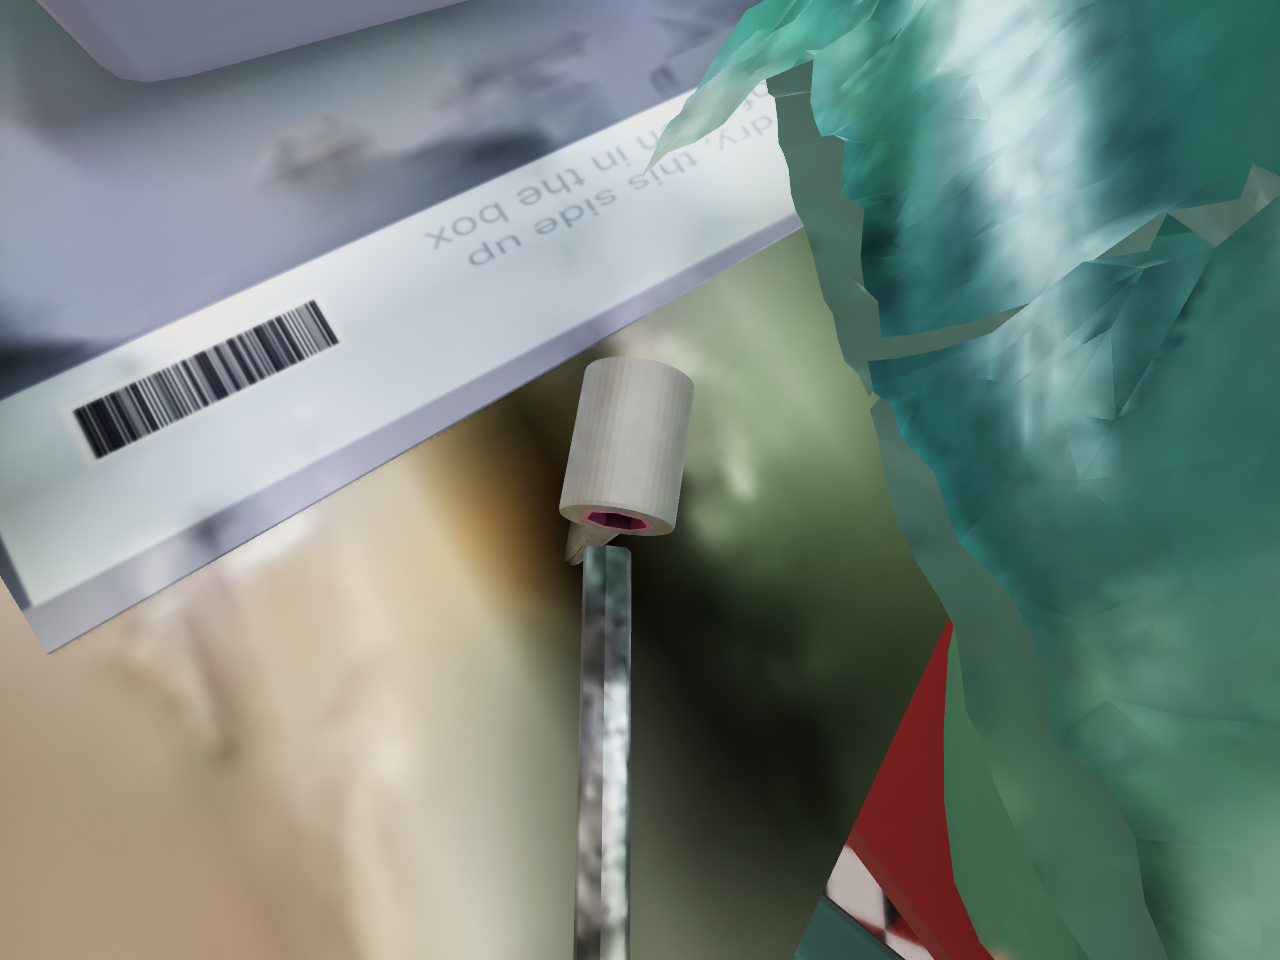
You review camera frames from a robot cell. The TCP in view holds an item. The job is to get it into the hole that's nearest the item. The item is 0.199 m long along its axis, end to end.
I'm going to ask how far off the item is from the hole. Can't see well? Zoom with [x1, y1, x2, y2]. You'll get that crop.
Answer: [460, 470, 860, 870]
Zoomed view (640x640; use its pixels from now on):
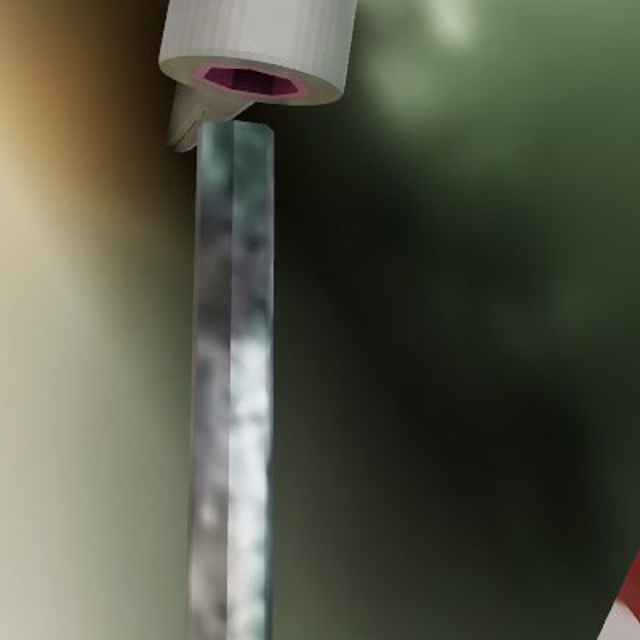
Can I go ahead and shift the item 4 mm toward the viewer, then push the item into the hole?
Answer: No. That move goes the wrong way. Swing the item's rear end 8° to the left, pivoting on its leading end. Move the item 4 mm away from the viewer. Then push it straight in.
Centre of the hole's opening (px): (250, 81)
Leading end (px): (235, 127)
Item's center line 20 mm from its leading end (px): (231, 378)
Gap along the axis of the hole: 5 mm
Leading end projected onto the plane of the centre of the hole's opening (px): (245, 69)
